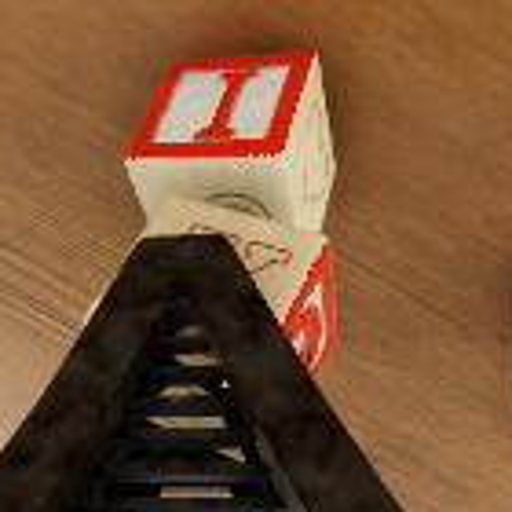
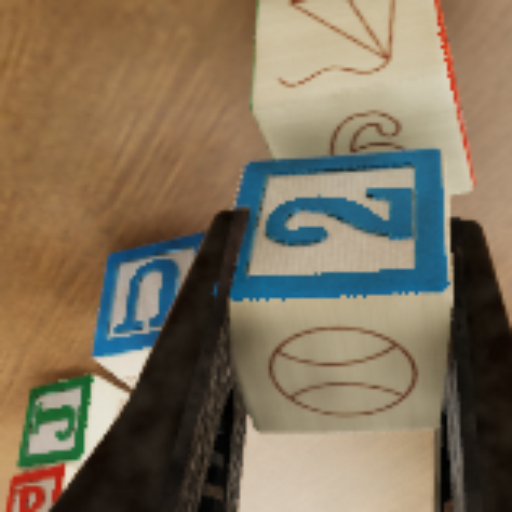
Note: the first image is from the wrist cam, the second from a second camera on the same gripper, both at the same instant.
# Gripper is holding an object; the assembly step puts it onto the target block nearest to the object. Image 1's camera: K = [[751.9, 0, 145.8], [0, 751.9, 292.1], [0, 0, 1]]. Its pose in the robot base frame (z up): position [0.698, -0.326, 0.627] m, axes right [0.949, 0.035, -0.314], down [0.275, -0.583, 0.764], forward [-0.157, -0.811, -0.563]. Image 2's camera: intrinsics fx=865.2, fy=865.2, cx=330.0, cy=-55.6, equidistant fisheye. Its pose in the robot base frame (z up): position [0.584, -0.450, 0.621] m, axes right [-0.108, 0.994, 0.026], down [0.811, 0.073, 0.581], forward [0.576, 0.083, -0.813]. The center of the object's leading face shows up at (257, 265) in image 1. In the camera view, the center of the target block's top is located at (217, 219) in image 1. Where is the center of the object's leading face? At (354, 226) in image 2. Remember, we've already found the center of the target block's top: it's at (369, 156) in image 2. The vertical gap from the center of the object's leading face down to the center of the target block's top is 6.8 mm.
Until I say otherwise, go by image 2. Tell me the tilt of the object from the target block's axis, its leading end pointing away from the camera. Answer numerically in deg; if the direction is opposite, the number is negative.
12.8
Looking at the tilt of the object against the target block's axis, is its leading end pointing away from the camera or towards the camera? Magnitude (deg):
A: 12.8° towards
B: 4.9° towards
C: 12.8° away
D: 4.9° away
C
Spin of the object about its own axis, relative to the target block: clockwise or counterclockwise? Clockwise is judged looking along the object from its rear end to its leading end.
clockwise
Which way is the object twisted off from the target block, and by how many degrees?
Clockwise, 5.7°
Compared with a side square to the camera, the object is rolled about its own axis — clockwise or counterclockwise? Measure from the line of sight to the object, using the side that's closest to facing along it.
counterclockwise
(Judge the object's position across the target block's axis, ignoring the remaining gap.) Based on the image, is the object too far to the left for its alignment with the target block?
Yes
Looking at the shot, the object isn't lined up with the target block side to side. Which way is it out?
Left
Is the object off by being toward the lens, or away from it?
Away from the lens, 9 mm.
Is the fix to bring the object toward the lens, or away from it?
Toward the lens, 9 mm.
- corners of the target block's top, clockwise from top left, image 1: (119, 159), (283, 155), (310, 277), (166, 270)
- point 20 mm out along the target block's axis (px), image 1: (186, 303)
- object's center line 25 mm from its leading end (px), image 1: (190, 377)
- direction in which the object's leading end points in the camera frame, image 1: [0.50, -0.76, 0.42]
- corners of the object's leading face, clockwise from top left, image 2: (242, 156), (443, 142), (456, 285), (277, 295)
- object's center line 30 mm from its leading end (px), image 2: (342, 373)
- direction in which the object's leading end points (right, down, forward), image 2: [0.07, -0.39, 0.92]
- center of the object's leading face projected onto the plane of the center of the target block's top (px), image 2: (352, 192)
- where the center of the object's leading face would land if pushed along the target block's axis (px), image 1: (265, 238)
